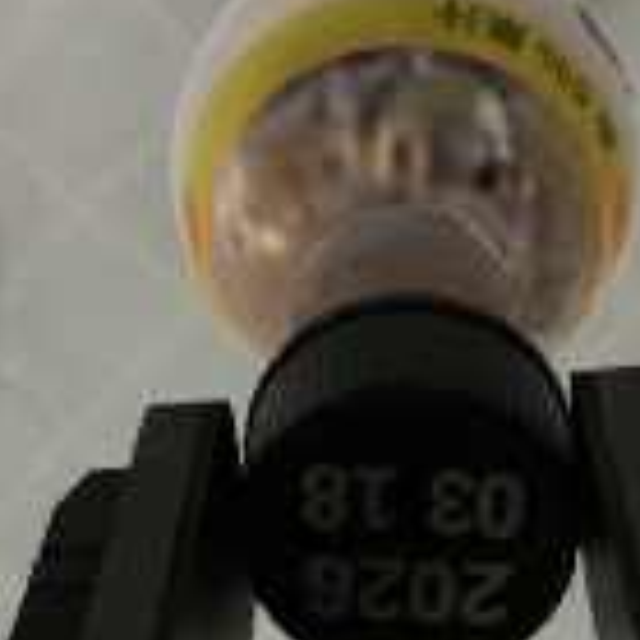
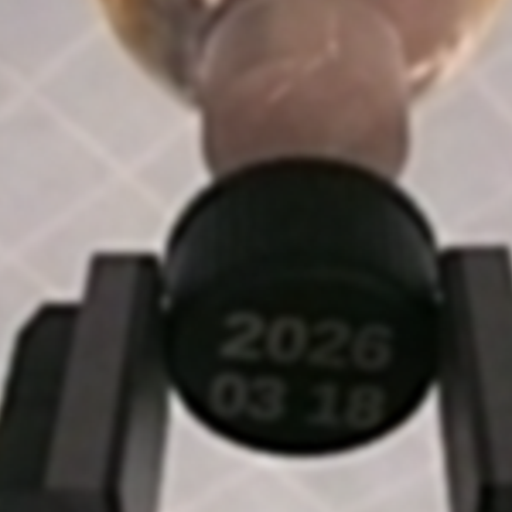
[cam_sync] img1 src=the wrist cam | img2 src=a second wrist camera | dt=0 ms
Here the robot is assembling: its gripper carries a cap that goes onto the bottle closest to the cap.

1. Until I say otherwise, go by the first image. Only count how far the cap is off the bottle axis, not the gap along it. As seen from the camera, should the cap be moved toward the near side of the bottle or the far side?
far
